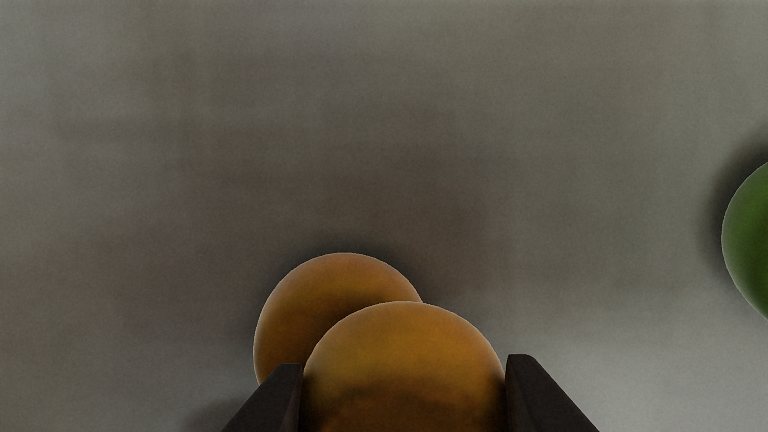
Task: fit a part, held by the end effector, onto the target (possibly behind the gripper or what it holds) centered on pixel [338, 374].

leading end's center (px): (403, 370)
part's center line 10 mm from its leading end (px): (403, 418)
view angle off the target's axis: 32°
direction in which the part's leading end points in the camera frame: [0.02, -0.48, 0.88]
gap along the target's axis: 7.4 mm
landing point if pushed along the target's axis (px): (404, 344)
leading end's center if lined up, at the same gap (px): (334, 401)
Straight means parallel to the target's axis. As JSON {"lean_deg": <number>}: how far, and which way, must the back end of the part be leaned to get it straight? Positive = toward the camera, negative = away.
{"lean_deg": 8}
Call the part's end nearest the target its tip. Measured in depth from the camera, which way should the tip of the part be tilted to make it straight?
Away from the camera
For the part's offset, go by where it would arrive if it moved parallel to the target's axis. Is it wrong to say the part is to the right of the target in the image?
No
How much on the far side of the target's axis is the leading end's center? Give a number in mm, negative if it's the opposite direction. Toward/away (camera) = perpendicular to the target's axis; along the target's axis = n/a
-6.3
